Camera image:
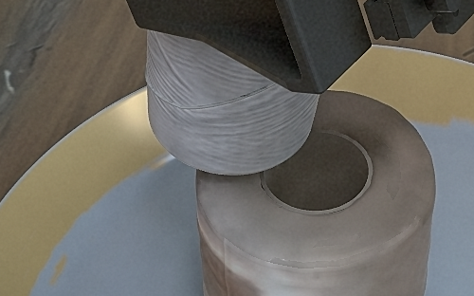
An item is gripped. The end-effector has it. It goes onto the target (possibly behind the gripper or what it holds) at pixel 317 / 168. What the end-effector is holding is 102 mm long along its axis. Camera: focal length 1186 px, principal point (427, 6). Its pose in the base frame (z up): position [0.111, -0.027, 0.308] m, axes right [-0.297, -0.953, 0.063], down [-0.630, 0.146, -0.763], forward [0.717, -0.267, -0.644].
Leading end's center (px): (230, 118)
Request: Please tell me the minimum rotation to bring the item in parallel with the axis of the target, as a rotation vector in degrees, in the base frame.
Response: [-6, 3, 0]
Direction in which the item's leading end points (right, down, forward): [-0.18, 0.74, 0.64]
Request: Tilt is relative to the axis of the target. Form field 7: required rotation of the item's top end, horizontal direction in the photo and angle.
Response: Left, 6.8°
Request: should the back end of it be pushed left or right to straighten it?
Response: left
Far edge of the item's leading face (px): (231, 63)
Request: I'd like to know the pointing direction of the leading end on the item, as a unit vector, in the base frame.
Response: [0.05, 0.11, -0.99]
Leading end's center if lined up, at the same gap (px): (317, 153)
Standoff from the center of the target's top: 6.5 mm
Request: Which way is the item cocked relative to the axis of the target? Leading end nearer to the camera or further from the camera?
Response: Further
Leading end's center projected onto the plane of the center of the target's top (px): (231, 133)
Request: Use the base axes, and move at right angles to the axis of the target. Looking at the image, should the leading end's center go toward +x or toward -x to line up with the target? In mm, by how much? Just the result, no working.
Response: -x, 20.2 mm
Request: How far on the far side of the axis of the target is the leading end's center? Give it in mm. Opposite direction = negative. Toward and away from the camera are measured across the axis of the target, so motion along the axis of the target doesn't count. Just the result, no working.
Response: 15.8
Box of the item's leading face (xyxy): [150, 63, 308, 178]
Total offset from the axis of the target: 29.9 mm
